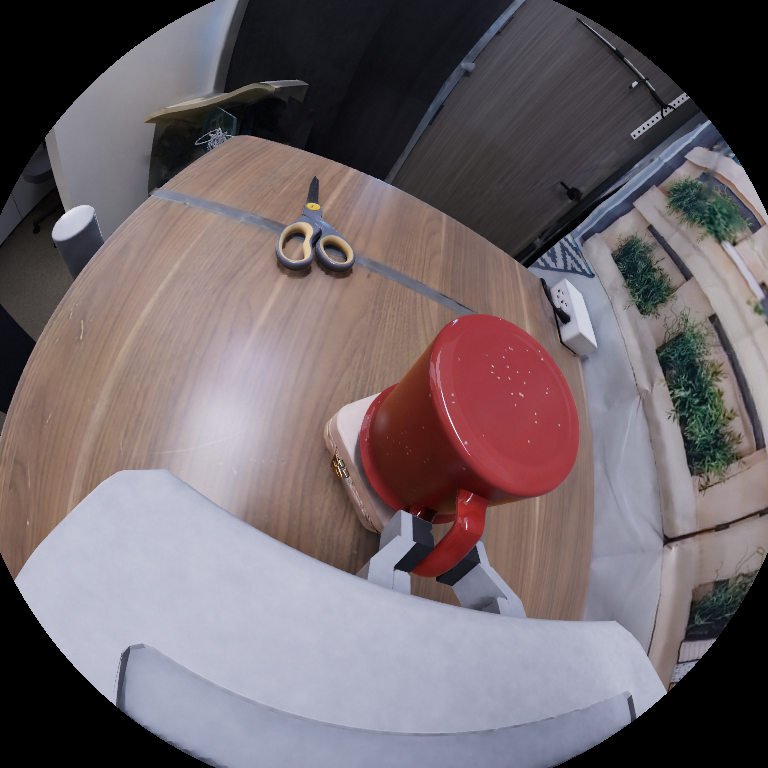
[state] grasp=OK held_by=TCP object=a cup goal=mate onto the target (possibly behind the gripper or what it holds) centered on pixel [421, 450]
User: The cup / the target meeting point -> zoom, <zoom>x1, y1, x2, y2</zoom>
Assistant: <zoom>200, 270, 580, 650</zoom>
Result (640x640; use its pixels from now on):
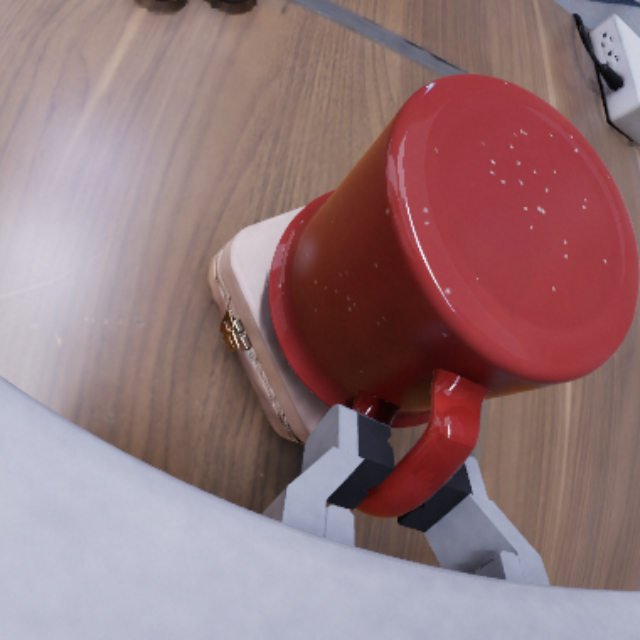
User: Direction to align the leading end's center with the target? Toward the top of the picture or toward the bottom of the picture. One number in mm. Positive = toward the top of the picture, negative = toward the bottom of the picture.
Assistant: 1
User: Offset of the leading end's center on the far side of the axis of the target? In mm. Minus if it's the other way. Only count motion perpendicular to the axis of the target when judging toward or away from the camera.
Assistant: -9
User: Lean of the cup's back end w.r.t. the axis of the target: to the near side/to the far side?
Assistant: Near side
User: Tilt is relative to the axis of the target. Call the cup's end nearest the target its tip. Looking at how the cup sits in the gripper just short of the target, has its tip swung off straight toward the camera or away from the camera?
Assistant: Its tip has swung 4° away from the camera.
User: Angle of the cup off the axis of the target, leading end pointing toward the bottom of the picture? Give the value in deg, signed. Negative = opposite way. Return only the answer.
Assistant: 7
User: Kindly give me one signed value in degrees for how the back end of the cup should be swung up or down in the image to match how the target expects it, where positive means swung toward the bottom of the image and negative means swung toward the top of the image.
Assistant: +7°
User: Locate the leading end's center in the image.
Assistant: [391, 300]
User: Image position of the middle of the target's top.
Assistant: [372, 303]
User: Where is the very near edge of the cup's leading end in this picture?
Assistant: [273, 334]
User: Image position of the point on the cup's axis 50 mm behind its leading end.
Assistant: [472, 252]
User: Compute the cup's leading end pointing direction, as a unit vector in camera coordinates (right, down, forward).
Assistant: [-0.32, 0.45, 0.84]
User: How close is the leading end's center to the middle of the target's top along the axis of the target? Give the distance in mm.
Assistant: 27 mm
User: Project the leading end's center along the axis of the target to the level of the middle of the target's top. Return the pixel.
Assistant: [355, 310]
